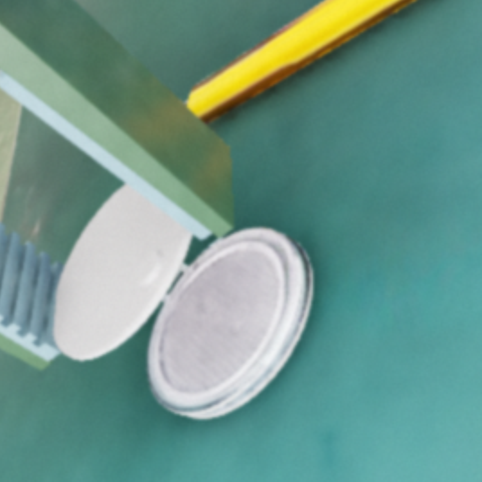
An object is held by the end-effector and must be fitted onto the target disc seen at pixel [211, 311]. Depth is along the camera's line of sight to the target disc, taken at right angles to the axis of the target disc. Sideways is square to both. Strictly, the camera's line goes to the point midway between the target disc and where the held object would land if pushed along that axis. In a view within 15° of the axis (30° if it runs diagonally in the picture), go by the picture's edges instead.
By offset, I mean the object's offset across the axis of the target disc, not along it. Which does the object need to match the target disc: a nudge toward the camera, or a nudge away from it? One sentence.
It needs a nudge toward the camera.
